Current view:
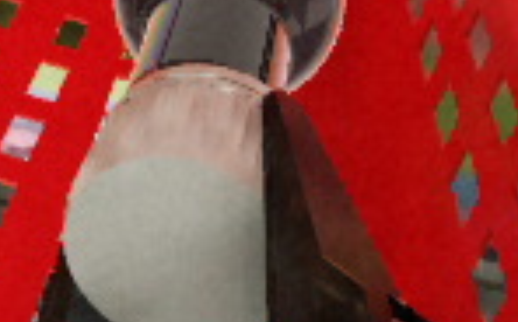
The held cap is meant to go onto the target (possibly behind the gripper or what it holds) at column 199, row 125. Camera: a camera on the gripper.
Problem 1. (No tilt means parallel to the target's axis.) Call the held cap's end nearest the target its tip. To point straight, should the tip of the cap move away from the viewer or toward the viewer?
toward

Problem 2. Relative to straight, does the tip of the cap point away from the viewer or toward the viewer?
away

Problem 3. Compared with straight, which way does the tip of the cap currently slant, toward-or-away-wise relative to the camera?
Away from the camera

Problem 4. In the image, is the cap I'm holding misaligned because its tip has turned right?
Yes

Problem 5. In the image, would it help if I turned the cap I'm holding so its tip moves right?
No

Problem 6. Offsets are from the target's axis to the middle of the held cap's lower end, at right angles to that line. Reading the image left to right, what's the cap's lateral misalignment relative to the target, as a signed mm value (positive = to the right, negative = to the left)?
+2.4 mm

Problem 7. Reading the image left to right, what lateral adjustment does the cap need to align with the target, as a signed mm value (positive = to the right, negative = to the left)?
-2.4 mm

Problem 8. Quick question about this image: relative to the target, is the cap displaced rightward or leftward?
It's displaced rightward.

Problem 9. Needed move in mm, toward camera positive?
2.6 mm
